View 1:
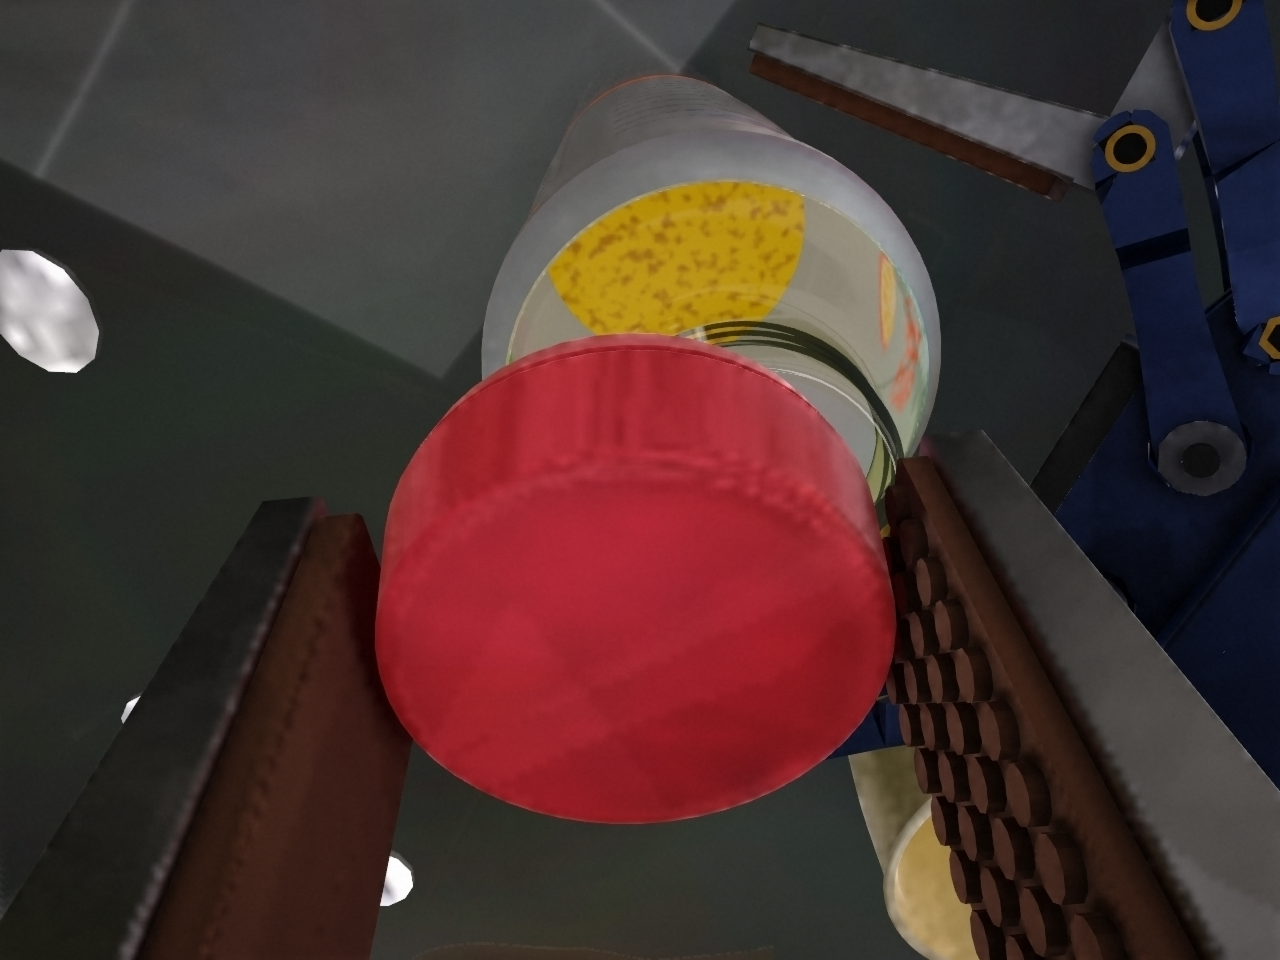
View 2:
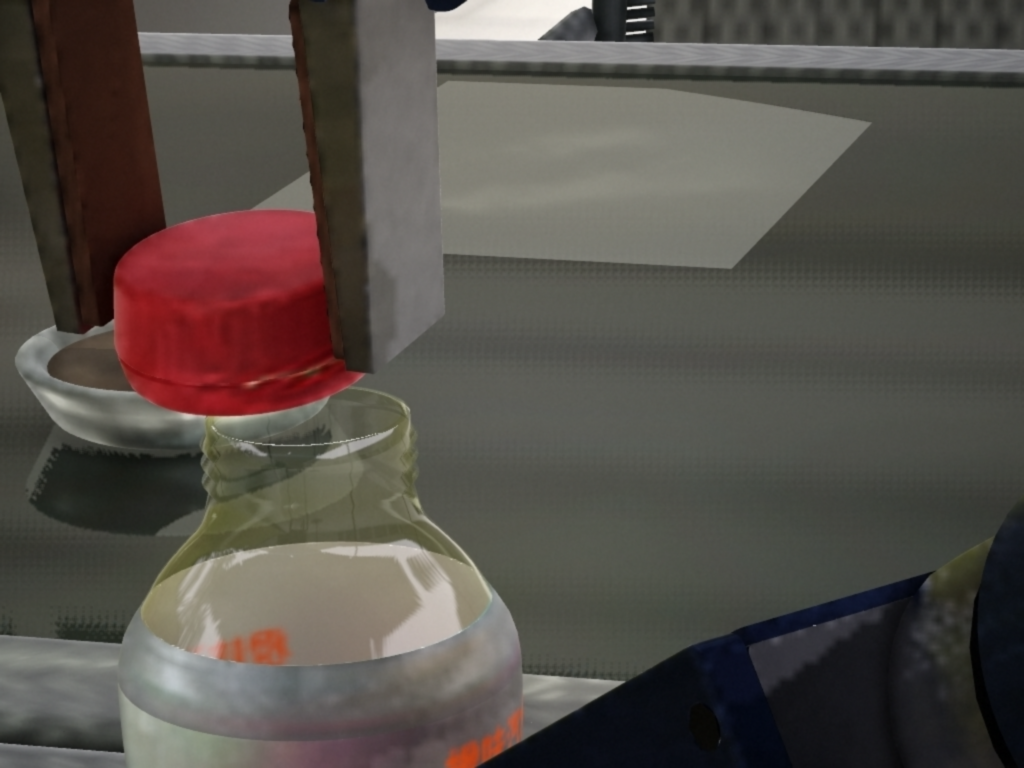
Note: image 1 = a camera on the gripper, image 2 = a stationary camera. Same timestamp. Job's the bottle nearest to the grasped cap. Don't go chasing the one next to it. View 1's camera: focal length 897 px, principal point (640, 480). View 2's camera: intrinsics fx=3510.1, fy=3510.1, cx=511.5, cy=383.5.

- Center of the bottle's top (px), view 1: (746, 514)
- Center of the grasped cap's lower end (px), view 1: (630, 521)
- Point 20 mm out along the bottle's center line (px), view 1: (781, 647)
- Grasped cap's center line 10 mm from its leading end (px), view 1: (634, 600)
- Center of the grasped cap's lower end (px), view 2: (255, 366)
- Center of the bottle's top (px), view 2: (307, 415)
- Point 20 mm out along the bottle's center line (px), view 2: (300, 281)
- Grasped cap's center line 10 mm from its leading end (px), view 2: (246, 303)
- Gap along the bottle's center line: 5.2 mm
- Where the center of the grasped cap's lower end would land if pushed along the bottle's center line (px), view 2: (256, 400)
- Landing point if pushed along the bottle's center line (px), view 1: (630, 493)
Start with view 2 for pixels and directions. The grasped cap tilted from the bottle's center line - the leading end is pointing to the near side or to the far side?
Far side
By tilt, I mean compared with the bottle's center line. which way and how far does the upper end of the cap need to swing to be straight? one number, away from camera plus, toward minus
+7°
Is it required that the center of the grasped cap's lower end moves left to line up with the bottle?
No
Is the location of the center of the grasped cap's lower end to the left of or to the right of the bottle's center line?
Left
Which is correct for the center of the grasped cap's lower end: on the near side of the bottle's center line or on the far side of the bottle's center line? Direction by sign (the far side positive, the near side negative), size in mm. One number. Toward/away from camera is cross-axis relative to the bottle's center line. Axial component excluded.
+8.5
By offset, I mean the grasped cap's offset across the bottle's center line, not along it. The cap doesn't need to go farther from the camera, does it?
No, it doesn't.
